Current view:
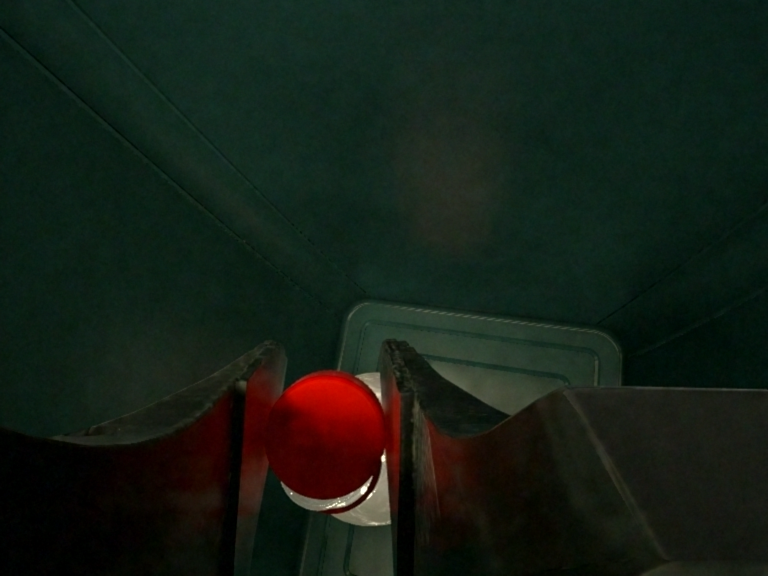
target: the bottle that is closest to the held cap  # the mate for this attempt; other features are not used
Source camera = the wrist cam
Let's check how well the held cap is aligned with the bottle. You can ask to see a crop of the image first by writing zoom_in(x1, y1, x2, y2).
zoom_in(220, 270, 490, 540)
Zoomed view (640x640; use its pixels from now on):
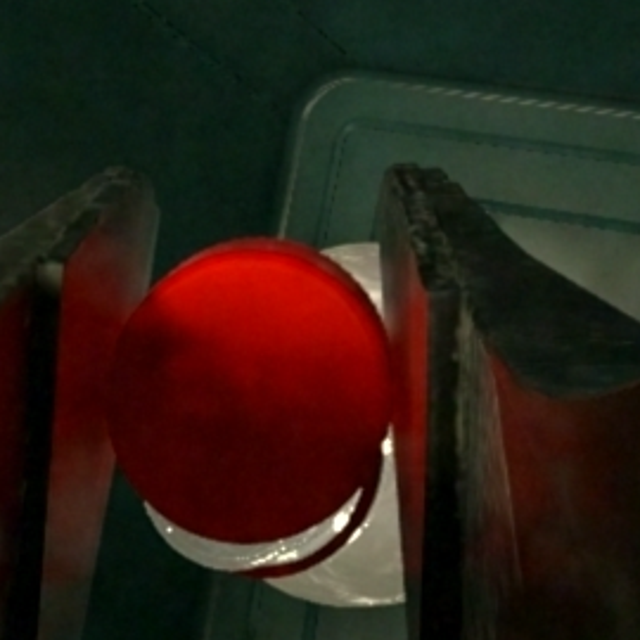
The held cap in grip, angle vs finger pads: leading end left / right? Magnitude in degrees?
1° right
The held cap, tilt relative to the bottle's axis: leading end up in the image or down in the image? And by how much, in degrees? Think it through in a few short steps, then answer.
Leading end at (259, 372)
10 mm back along its center line: (251, 391)
If it were straight, that would be at (230, 375)
The difference has a component of 19.7 px down in the image
At about 9.48 px/mm, that's 19.7 / 9.48 = 2.1 mm
Its rear end leans asin(2.1 / 10) = 12° that way, so its leading end points up in the image
So: 12° up
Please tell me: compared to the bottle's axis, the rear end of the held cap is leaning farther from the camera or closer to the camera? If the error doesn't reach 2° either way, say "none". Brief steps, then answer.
Leading end at (259, 372)
10 mm back along its center line: (251, 391)
If it were straight, that would be at (230, 375)
The difference has a component of 17.2 px closer to the camera
At about 8.74 px/mm, that's 17.2 / 8.74 = 2.0 mm
Its rear end leans asin(2.0 / 10) = 12° that way, so its leading end points farther from the camera
So: closer
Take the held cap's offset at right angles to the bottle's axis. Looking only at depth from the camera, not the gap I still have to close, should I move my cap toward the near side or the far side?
Toward the far side.
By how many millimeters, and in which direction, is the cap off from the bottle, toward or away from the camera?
7.4 mm toward the camera
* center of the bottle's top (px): (230, 460)
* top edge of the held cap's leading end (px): (235, 239)
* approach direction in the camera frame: [0.21, 0.25, 0.94]
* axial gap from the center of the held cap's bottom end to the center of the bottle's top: 5.7 mm
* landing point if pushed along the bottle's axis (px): (274, 371)
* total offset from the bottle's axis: 11.8 mm
